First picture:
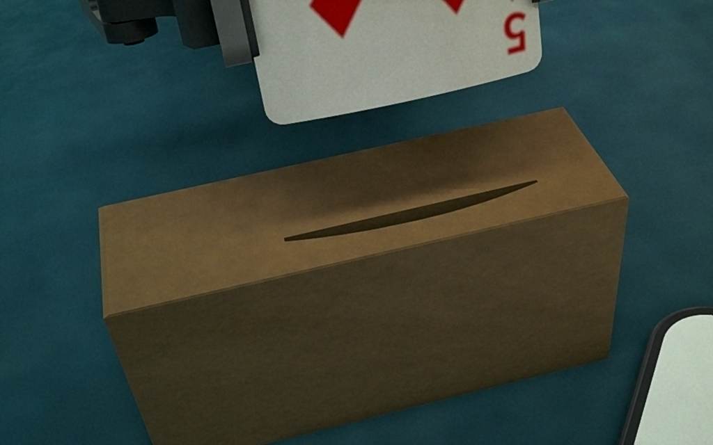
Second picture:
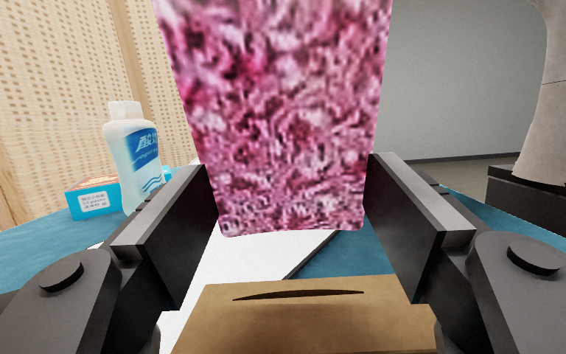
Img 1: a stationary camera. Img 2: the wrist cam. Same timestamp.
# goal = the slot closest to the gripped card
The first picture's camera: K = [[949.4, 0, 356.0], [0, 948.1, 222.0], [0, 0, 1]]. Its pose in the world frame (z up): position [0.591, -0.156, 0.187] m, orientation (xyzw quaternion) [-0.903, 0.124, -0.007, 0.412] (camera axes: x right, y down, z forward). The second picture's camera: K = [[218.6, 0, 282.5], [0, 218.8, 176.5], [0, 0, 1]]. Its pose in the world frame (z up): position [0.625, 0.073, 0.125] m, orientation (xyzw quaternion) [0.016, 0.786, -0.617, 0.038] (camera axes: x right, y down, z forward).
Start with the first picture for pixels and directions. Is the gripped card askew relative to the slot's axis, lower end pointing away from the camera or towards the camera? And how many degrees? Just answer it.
16° towards

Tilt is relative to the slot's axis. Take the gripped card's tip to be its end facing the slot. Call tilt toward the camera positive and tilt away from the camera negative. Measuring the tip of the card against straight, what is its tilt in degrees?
+16°

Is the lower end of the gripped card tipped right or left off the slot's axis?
right

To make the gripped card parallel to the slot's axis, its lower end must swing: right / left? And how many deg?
4° left

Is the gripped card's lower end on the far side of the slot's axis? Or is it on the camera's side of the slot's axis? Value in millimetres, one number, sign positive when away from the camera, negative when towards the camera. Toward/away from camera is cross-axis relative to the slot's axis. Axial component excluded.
0
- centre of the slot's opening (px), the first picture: [414, 214]
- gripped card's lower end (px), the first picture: [409, 98]
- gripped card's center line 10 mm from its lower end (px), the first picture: [402, 48]
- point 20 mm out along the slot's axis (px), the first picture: [409, 139]
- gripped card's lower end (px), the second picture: [291, 232]
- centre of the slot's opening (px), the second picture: [297, 293]
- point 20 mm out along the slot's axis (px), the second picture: [294, 252]
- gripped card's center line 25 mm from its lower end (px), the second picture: [287, 179]
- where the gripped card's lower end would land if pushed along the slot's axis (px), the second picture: [296, 294]
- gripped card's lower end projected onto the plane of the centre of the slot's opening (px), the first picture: [416, 213]
